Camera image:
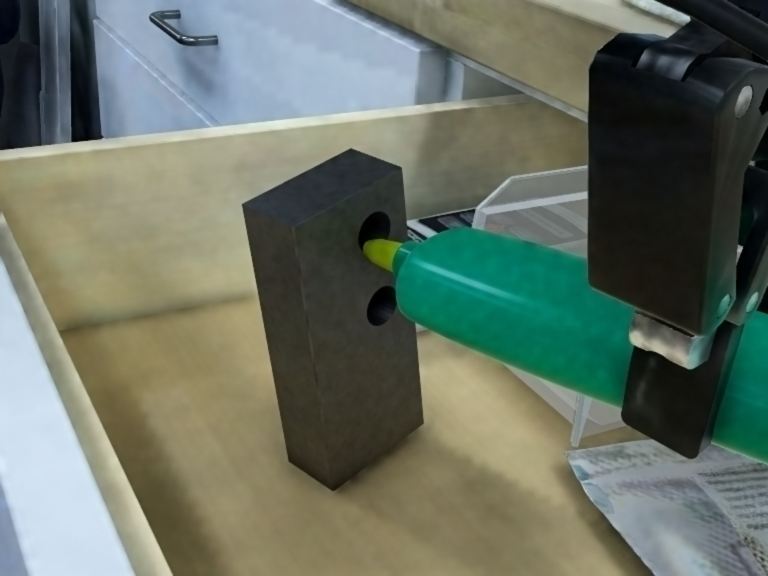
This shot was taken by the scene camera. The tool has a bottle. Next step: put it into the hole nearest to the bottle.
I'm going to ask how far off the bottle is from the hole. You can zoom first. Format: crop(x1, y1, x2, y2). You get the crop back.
crop(280, 150, 480, 350)
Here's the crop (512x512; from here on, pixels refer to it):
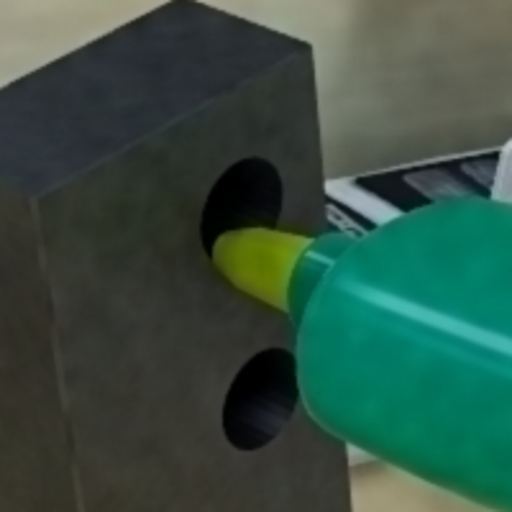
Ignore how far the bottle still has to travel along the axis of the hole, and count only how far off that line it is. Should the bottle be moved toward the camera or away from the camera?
away from the camera
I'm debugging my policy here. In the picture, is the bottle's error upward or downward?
Downward
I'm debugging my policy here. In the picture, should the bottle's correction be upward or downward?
Upward
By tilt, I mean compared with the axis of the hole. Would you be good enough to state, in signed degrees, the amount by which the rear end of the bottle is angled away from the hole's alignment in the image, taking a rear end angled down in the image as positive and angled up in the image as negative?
-4°
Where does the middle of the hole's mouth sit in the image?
(242, 212)
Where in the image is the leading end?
(224, 249)
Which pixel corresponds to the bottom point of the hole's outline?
(218, 264)
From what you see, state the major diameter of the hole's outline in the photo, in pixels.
116 px
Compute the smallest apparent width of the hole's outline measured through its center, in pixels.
74 px
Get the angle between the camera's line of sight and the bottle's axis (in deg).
49°
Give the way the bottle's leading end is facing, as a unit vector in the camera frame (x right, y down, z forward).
[-0.73, -0.27, 0.63]
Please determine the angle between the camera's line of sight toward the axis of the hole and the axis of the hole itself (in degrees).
50°
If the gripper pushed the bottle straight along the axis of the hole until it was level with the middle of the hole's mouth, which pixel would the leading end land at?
(214, 244)
